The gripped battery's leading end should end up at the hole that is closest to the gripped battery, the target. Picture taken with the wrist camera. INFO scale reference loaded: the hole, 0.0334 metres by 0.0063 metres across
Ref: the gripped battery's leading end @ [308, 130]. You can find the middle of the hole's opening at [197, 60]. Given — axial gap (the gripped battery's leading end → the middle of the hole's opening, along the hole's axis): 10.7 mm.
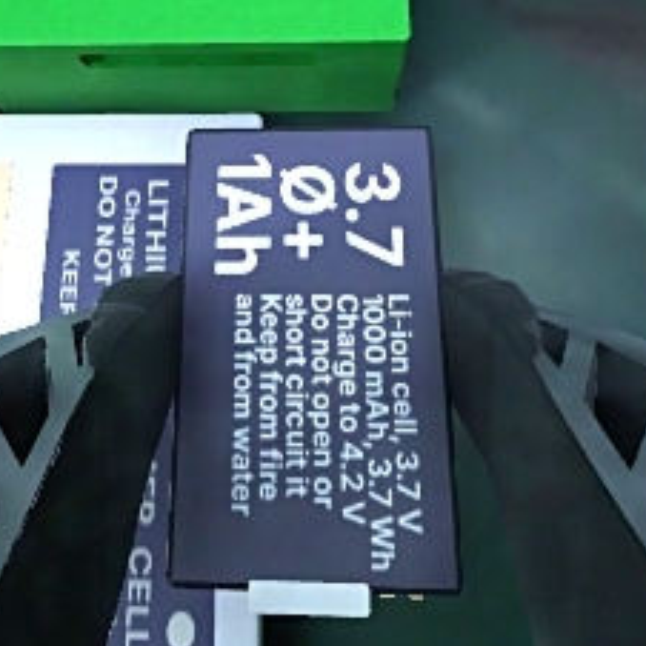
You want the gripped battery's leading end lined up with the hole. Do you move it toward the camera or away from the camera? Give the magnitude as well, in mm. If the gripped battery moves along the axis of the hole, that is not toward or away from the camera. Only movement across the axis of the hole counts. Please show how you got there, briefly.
Leading end at [308, 130], hole at [197, 60]
Gap along the axis ≈ 10.7 mm
Pushed straight in, it lands at [307, 53]
Its miss has a component of 8.2 px toward the camera
Scale that way ≈ 2.16 px/mm
Offset = 8.2 / 2.16 = 3.8 mm
=> 3.8 mm away
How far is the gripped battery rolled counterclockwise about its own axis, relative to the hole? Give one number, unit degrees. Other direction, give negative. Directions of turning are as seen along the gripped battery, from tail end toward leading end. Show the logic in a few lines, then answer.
Across its leading end, its midline runs from [188, 132] to [431, 128]
Matched to the hole, that would run from [188, 131] to [430, 129]
So it's rolled about 1° counterclockwise
=> 1
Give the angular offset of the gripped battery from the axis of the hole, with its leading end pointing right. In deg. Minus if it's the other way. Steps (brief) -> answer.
Leading end at [308, 130]
50 mm back along its center line: [313, 571]
If it were straight, that would be at [312, 567]
The difference has a component of 0.7 px left
At about 8.96 px/mm, that's 0.7 / 8.96 = 0.1 mm
Its tail end leans asin(0.1 / 50) = 0° that way
=> 0
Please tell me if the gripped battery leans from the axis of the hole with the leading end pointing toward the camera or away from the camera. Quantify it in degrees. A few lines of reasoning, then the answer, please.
Leading end at [308, 130]
50 mm back along its center line: [313, 571]
If it were straight, that would be at [312, 567]
The difference has a component of 5.5 px toward the camera
At about 1.91 px/mm, that's 5.5 / 1.91 = 2.9 mm
Its tail end leans asin(2.9 / 50) = 3° that way, so its leading end points away from the camera
=> 3° away
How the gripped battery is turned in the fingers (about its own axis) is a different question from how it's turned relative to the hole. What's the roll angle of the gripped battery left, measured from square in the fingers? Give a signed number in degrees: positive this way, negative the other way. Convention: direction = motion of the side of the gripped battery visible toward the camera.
2
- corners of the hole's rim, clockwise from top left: [75, 54], [315, 51], [315, 65], [86, 67]
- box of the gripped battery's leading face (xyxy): [185, 122, 432, 137]
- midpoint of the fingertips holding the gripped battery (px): [310, 332]
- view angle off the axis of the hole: 73°
